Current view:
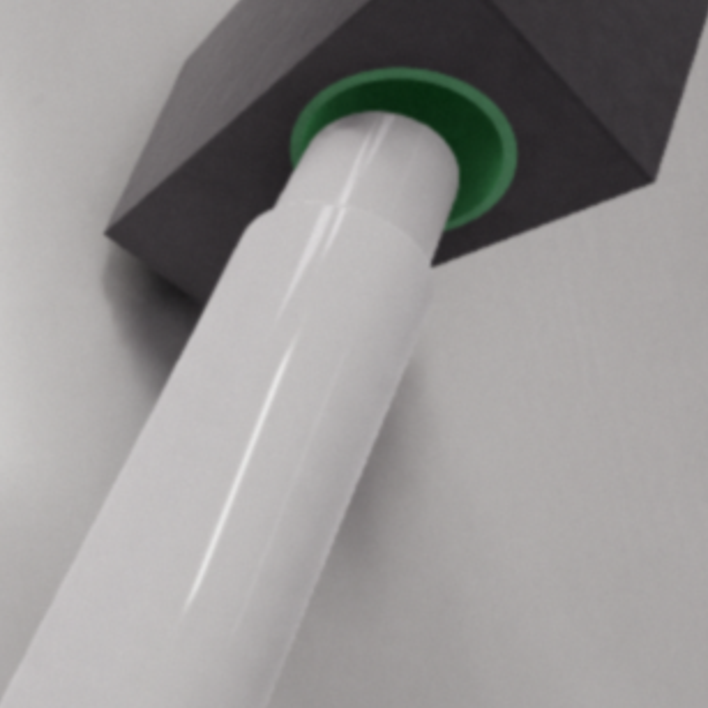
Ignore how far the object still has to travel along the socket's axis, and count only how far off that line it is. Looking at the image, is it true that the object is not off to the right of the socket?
Yes
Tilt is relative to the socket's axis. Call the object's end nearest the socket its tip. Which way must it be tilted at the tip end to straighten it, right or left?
left
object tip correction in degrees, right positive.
-2.6
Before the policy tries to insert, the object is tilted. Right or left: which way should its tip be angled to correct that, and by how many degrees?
Left, 2.6 degrees
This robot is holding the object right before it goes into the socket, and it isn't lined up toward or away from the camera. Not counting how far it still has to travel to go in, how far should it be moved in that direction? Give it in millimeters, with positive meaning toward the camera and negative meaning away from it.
-2 mm
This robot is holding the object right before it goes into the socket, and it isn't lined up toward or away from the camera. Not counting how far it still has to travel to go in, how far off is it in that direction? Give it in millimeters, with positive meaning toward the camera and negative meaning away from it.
+2 mm
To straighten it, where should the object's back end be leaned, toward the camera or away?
It should be leaned away from the camera.
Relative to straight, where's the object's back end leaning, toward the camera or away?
It's leaning toward the camera.
